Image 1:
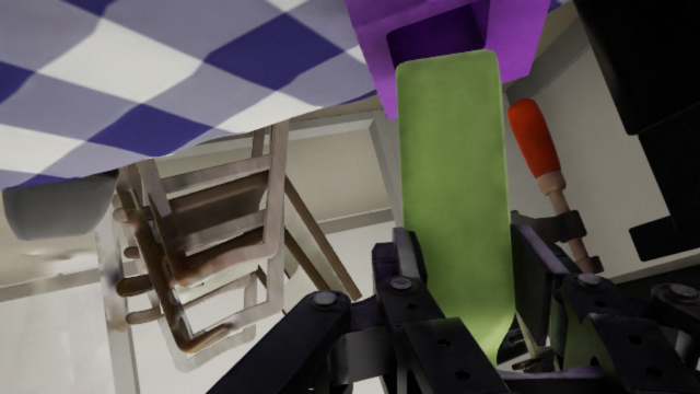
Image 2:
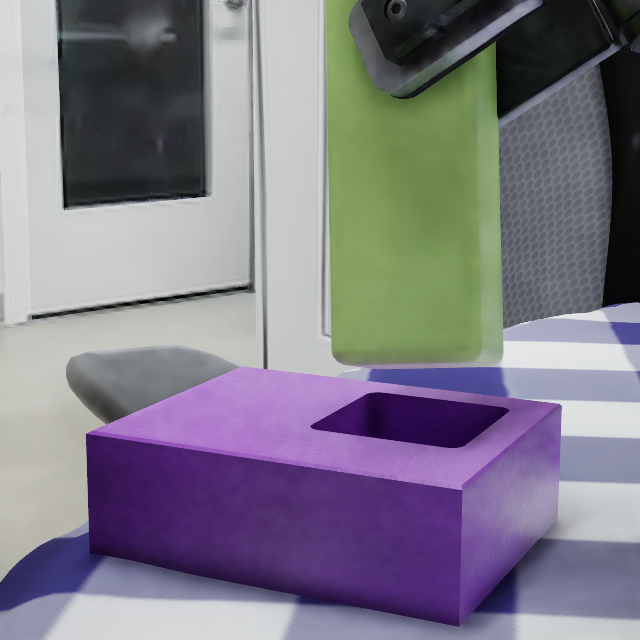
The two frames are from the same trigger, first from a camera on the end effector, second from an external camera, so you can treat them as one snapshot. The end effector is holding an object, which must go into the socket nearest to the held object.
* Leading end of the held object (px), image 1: (450, 67)
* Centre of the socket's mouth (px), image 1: (438, 41)
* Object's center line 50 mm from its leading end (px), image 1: (459, 215)
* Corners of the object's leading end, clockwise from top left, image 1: (394, 60), (494, 45), (499, 74), (414, 86)
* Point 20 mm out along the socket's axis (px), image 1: (456, 92)
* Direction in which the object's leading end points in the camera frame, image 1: [-0.04, -1.00, 0.09]
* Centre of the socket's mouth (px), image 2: (412, 418)
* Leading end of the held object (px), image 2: (420, 366)
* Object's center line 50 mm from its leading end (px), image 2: (415, 132)
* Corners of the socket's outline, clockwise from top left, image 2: (305, 428), (371, 391), (513, 408), (459, 449)
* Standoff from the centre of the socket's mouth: 11.7 mm
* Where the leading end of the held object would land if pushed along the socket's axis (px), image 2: (419, 419)
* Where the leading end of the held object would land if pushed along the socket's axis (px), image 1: (440, 38)
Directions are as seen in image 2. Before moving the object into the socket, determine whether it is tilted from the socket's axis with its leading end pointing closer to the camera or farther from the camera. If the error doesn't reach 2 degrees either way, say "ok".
Closer
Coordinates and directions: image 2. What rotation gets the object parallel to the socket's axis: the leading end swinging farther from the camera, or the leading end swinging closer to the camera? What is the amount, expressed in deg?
Farther, 15 degrees
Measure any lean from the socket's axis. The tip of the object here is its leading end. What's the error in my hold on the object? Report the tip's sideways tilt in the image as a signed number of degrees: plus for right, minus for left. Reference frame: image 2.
2°
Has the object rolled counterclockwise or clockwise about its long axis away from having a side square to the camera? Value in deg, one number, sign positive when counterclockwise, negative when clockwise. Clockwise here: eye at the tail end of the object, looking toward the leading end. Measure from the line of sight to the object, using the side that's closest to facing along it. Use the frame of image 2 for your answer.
-13
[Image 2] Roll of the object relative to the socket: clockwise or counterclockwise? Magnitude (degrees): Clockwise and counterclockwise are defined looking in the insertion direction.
Counterclockwise, 9 degrees
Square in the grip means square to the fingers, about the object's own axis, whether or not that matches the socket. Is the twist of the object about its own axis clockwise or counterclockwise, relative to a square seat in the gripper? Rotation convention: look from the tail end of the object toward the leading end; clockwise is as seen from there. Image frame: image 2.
Counterclockwise
